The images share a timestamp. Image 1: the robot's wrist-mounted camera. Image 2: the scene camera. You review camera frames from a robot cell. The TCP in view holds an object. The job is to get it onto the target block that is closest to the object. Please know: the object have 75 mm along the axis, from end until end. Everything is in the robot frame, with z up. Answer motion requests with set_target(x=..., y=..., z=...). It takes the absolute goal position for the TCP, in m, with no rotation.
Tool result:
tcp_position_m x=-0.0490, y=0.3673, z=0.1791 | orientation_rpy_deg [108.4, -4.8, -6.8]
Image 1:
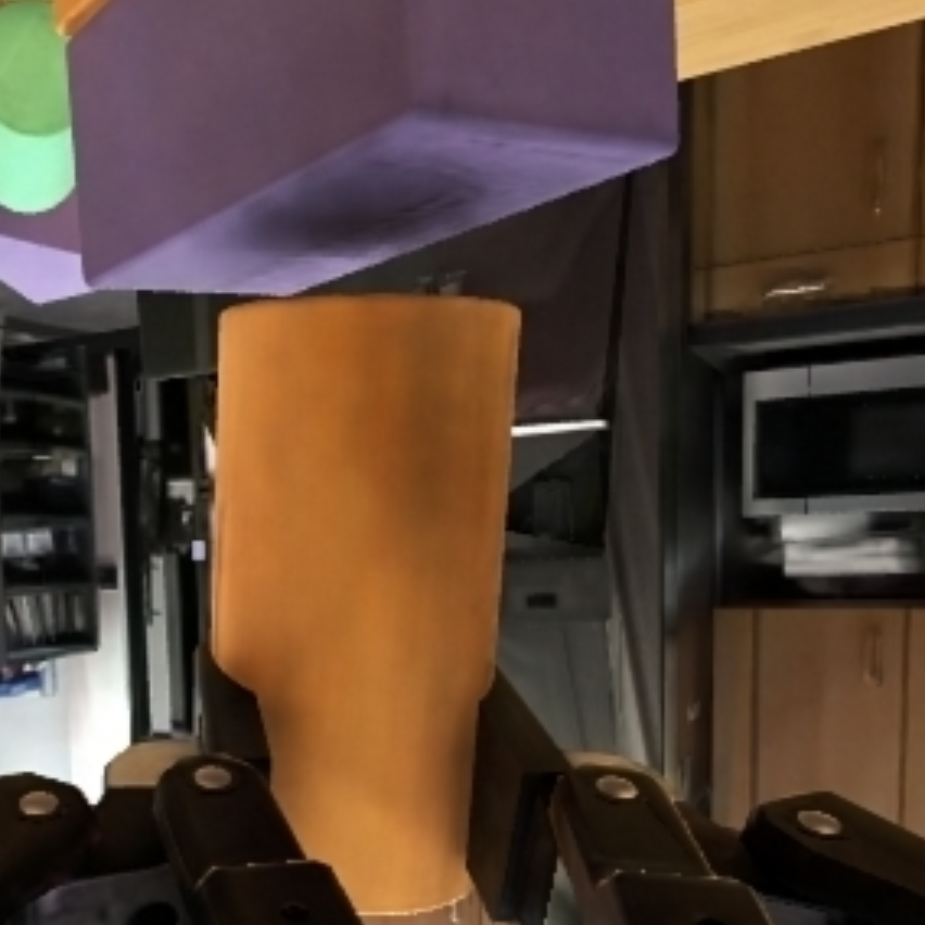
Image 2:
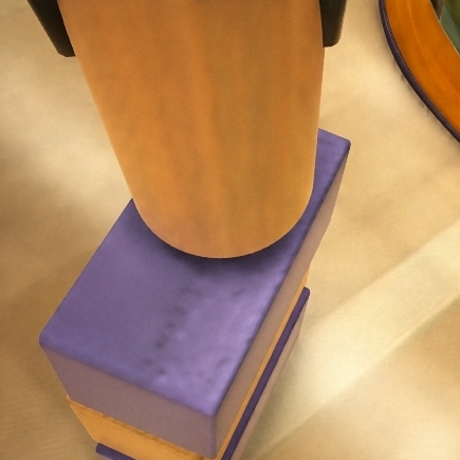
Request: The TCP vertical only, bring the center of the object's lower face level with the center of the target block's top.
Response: set_target(x=-0.0490, y=0.3673, z=0.1676)
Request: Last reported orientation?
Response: [108.4, -4.8, -6.8]
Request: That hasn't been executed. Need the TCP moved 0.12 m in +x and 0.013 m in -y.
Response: set_target(x=0.0710, y=0.3543, z=0.1791)
